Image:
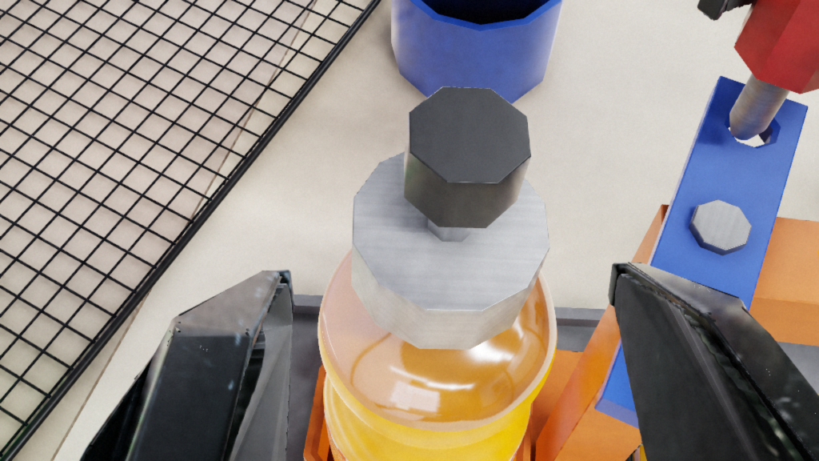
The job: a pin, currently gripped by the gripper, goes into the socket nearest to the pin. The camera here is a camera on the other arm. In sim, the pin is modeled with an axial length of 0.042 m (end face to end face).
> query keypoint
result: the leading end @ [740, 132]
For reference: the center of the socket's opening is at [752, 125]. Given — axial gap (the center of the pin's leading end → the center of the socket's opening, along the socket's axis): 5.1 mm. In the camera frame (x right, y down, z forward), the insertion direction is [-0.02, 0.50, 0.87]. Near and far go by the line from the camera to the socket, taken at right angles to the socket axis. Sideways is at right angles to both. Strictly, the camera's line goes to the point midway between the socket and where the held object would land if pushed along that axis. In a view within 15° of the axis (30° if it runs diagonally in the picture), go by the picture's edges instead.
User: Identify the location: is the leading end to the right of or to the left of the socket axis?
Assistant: left
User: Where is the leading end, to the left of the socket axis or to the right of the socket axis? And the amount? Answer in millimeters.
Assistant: left, 1.2 mm
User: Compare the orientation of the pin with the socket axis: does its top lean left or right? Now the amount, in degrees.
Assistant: 0°
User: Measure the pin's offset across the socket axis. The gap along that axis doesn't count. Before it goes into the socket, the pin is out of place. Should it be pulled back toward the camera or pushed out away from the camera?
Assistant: Pushed out
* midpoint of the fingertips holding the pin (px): [770, 42]
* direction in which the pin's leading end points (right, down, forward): [-0.02, 0.51, 0.86]
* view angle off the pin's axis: 43°
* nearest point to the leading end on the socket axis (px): [762, 109]
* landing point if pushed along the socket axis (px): [731, 148]
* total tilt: 1°
